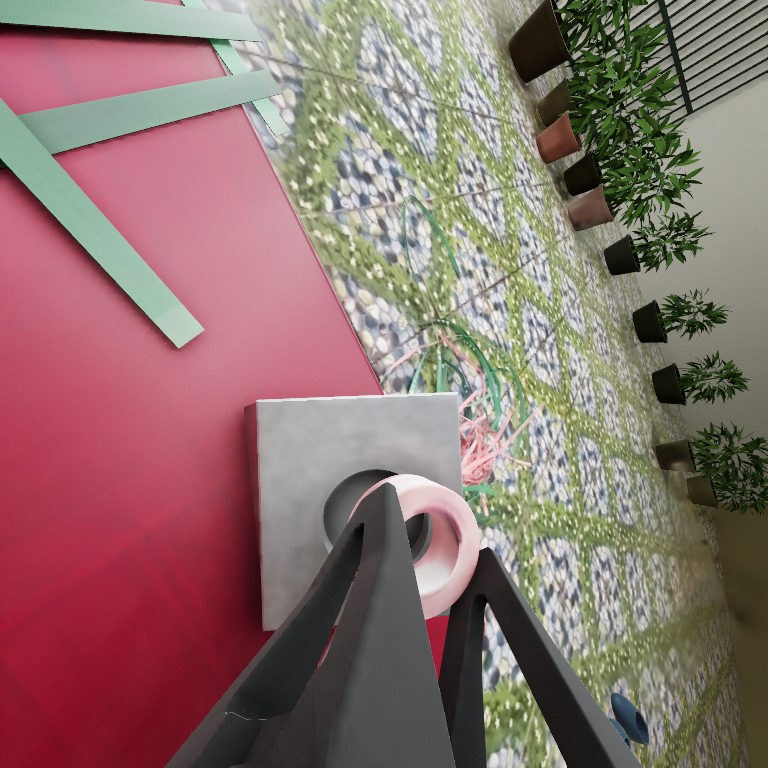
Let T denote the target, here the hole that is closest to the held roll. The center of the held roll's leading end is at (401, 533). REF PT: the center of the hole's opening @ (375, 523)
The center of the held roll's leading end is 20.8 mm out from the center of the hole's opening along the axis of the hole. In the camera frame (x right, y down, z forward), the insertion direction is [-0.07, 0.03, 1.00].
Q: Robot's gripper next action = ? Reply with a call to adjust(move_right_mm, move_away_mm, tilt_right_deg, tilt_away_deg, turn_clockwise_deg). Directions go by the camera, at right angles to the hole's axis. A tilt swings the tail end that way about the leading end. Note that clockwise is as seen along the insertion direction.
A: adjust(-9.3, 0.9, -17, -4, 0)
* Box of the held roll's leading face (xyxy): [344, 474, 453, 595]
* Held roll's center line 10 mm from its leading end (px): (413, 543)
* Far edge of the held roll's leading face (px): (413, 590)
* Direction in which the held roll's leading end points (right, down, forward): [-0.36, 0.03, 0.93]
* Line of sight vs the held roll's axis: 31°
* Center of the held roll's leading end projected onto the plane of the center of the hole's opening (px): (396, 516)
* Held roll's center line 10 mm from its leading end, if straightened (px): (405, 544)
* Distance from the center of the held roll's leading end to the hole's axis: 9.4 mm
